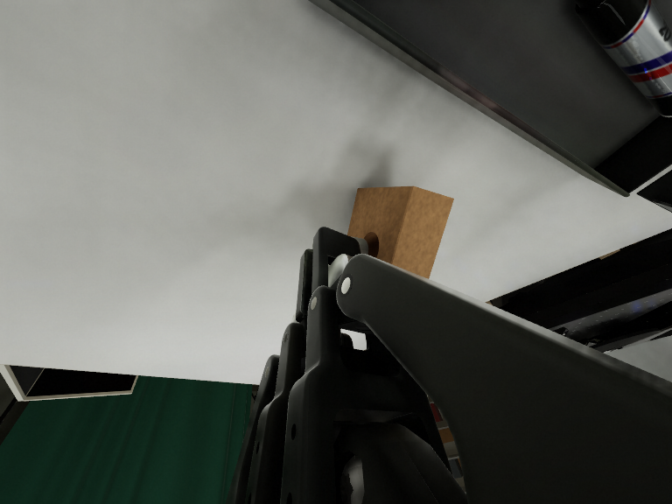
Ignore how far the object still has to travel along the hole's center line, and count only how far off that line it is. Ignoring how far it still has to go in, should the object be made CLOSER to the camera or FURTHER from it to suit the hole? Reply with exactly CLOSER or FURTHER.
CLOSER
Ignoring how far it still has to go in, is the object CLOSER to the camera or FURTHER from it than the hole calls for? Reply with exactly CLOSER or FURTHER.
FURTHER
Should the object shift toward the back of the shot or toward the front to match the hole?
Toward the front
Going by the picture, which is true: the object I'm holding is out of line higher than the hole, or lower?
lower
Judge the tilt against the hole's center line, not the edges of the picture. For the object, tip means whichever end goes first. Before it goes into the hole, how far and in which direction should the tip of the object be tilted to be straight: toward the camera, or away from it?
13° toward the camera
